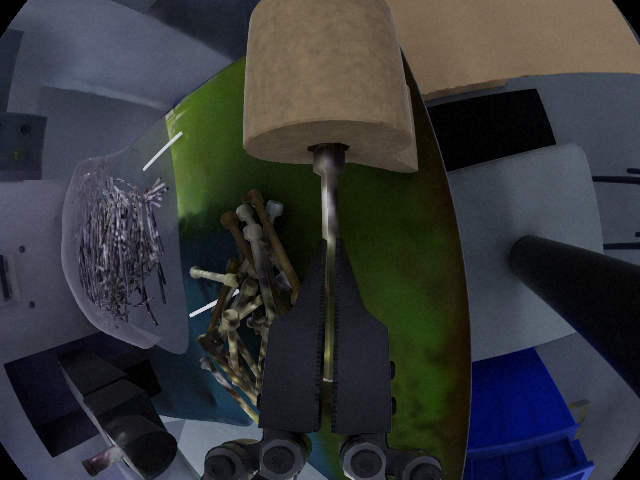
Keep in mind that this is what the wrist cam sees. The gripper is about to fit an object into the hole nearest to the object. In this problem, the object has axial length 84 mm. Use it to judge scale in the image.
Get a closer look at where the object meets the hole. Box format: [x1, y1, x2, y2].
[250, 110, 400, 260]
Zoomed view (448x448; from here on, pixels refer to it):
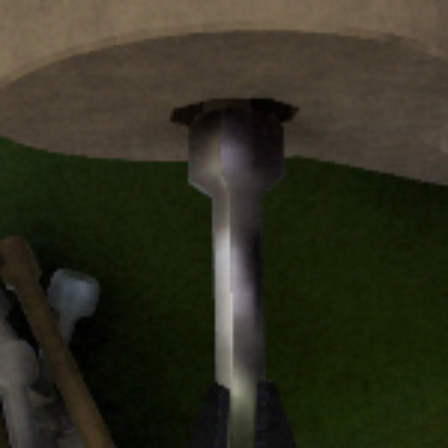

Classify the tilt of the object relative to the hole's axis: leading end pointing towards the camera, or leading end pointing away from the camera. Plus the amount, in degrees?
Away, 1°

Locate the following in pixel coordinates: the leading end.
(234, 118)

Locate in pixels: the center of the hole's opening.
(234, 114)

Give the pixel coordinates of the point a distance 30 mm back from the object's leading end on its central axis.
(240, 385)

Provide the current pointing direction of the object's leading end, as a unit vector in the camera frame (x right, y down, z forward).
[-0.02, -1.00, -0.09]

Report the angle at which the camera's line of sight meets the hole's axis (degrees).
76°

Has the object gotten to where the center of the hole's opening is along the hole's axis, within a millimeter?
Yes

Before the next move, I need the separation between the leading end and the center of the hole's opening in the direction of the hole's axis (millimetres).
0.4 mm

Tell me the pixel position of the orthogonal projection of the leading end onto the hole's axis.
(234, 117)

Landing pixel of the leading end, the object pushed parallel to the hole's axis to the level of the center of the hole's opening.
(234, 115)
